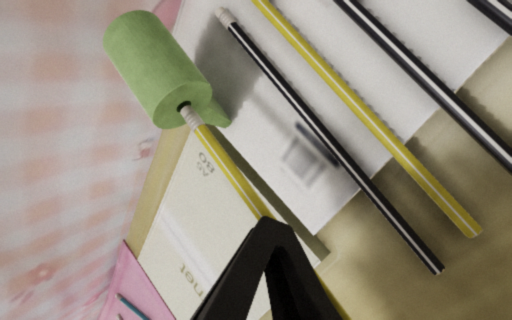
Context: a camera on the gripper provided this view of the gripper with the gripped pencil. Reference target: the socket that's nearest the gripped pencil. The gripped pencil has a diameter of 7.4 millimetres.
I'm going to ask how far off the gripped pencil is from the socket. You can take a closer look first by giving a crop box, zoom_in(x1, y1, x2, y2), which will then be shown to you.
zoom_in(130, 70, 230, 170)
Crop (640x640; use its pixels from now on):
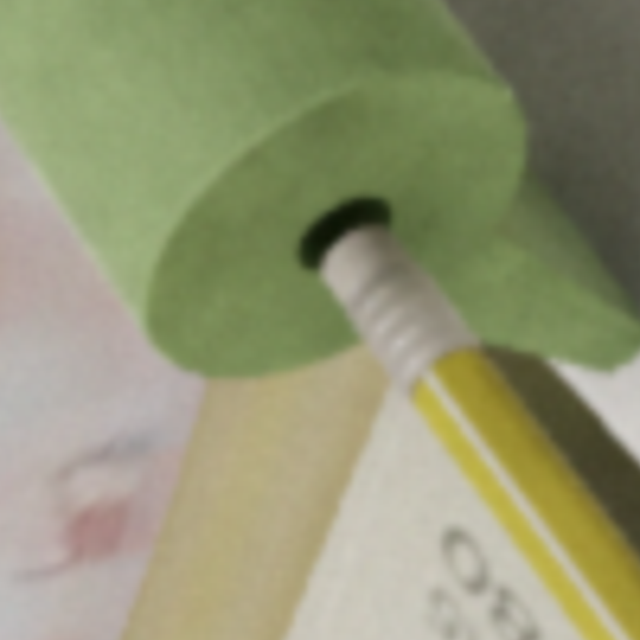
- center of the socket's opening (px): (344, 234)
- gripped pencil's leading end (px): (355, 251)
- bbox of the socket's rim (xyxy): [297, 196, 391, 271]
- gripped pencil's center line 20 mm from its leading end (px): (481, 422)
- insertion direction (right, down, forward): [-0.58, -0.77, 0.26]
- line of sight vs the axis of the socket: 59.7°
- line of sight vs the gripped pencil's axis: 54.0°

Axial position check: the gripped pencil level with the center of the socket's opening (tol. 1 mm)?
yes
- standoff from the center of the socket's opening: 0 mm
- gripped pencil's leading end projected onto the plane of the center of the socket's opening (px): (353, 248)
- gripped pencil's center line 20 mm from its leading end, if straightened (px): (487, 434)

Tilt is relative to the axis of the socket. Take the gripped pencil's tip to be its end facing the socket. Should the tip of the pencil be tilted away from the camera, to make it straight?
No

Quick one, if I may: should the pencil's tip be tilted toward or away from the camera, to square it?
Toward

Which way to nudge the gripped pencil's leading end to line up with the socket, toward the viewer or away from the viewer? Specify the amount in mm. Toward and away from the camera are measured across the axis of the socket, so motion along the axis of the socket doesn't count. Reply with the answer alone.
3 mm toward
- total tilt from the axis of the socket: 6.2°
